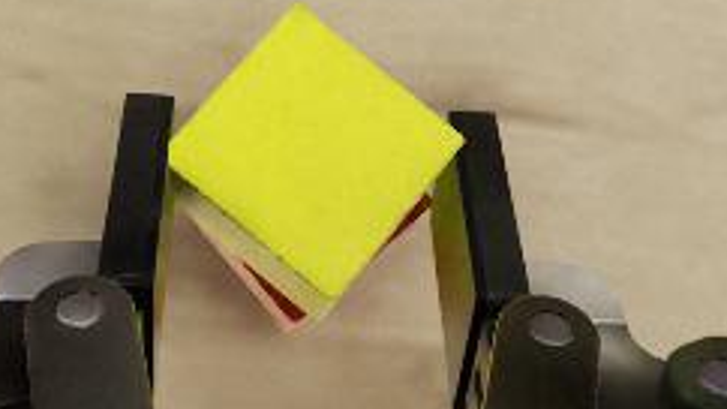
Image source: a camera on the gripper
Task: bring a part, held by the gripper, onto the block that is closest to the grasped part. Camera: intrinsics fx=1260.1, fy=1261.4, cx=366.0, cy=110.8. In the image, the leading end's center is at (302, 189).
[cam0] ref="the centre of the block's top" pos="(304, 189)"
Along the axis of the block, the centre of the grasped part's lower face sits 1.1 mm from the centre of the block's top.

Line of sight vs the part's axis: 12°
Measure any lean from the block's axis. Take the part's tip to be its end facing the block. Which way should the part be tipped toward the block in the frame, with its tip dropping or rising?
rising
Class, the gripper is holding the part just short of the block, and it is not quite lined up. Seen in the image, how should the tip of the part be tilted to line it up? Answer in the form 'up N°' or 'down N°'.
up 2°
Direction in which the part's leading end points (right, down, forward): [-0.10, 0.26, 0.96]
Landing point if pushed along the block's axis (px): (301, 190)
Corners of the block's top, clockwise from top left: (168, 176), (313, 58), (437, 202), (294, 326)
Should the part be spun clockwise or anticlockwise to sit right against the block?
clockwise
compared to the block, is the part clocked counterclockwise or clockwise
counterclockwise
